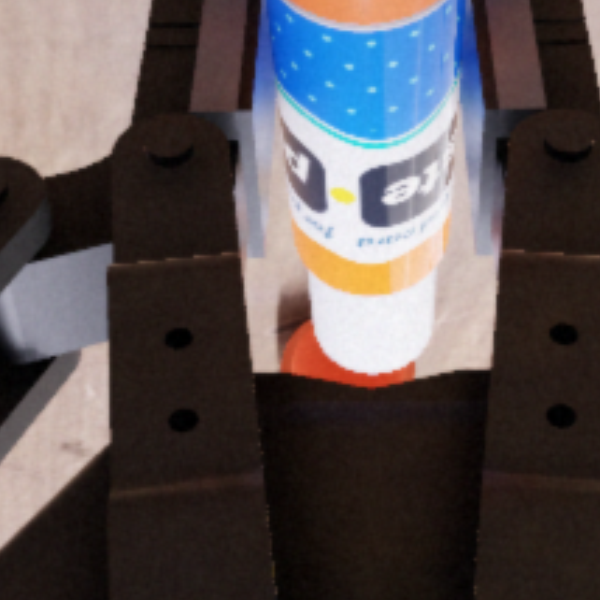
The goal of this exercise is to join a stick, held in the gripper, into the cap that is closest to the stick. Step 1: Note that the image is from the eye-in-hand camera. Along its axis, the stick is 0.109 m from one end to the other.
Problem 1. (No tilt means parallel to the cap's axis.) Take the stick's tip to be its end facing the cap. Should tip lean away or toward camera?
toward
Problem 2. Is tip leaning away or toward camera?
away
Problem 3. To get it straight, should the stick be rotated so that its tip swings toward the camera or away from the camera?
Toward the camera
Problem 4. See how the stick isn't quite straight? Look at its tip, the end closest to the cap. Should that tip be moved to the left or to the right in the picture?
Left
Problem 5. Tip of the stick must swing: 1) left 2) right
1
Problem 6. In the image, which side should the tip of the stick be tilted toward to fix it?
Left
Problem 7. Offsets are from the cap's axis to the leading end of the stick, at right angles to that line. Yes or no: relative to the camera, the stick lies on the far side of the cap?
No
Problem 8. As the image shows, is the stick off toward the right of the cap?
Yes
